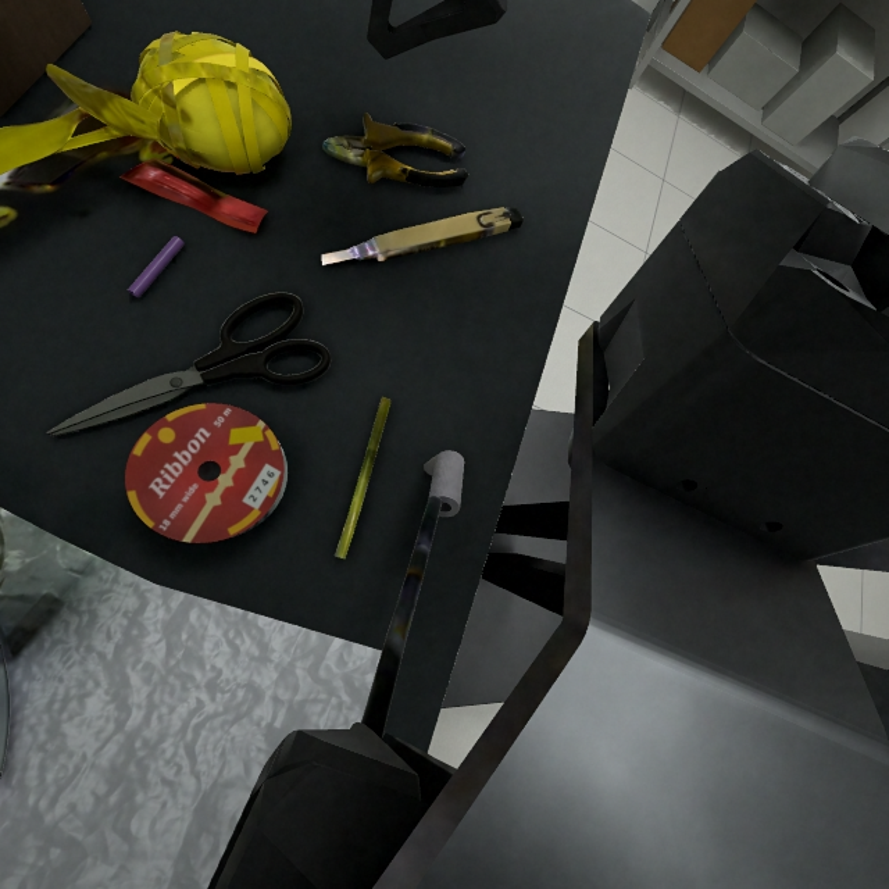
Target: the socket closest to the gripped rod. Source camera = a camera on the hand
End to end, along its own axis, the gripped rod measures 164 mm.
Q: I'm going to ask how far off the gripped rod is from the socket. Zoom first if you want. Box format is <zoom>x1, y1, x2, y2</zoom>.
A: <zoom>350, 440, 490, 580</zoom>
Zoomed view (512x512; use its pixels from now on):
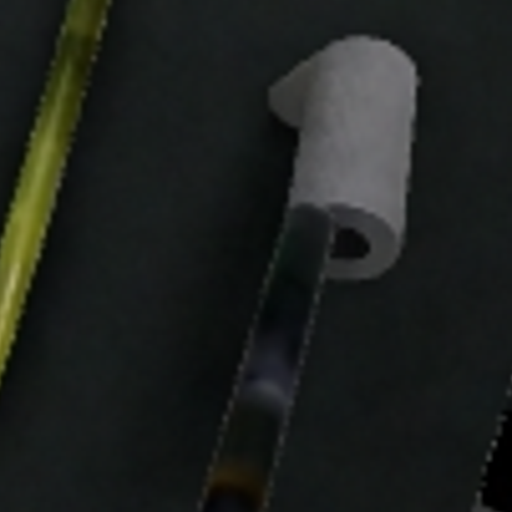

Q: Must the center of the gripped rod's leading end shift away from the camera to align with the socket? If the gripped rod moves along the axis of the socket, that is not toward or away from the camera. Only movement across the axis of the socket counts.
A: yes

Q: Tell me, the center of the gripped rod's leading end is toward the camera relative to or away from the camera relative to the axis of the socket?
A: toward

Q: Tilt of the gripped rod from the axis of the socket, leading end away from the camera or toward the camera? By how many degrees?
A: away, 5.4 degrees

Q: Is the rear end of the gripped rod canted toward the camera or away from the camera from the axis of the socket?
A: toward

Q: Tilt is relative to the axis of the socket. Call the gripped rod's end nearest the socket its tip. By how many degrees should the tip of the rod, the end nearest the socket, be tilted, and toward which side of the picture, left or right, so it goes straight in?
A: 4.3° to the left

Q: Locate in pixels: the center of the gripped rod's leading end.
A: (312, 215)

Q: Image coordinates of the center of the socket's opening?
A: (341, 243)

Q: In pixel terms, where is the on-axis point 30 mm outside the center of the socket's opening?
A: (318, 413)

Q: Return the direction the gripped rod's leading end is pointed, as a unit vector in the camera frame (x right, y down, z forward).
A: [0.17, -0.56, 0.81]

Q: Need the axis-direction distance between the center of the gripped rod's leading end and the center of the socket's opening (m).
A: 0.002 m

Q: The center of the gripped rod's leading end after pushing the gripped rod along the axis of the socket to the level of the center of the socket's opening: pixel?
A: (314, 205)

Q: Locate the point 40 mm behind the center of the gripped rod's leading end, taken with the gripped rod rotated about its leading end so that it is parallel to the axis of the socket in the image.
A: (273, 456)
